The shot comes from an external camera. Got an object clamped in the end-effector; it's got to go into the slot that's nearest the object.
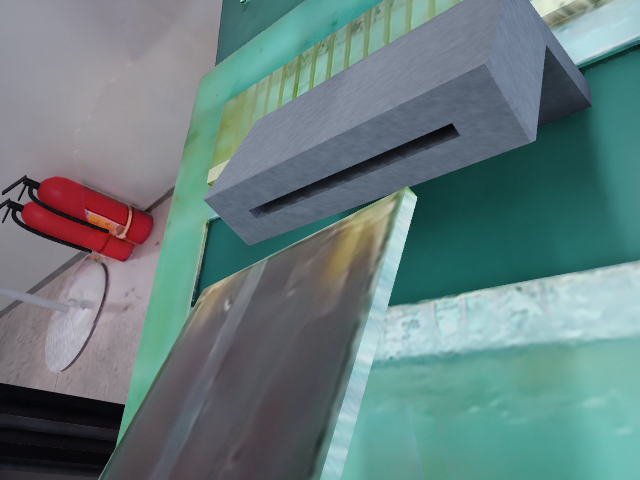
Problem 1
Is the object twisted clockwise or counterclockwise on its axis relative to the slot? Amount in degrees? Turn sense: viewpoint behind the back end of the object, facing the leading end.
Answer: 6° counterclockwise
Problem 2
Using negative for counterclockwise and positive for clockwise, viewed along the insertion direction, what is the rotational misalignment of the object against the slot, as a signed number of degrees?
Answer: -6°
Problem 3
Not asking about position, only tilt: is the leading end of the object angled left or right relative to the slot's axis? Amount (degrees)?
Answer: 1° left
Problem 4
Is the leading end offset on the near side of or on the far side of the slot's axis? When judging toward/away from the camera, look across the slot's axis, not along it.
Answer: Near side
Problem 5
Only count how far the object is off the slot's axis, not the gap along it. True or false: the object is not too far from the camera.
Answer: True
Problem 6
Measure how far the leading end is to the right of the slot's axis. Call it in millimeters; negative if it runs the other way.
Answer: -3.0
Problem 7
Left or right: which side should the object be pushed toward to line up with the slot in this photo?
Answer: right
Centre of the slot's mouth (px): (338, 178)
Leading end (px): (290, 250)
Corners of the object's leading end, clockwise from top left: (204, 287), (407, 186), (417, 197), (212, 294)
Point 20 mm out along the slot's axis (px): (315, 230)
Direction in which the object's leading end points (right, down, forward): [0.30, -0.72, 0.63]
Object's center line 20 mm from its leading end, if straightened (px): (255, 322)
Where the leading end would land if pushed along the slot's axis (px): (334, 161)
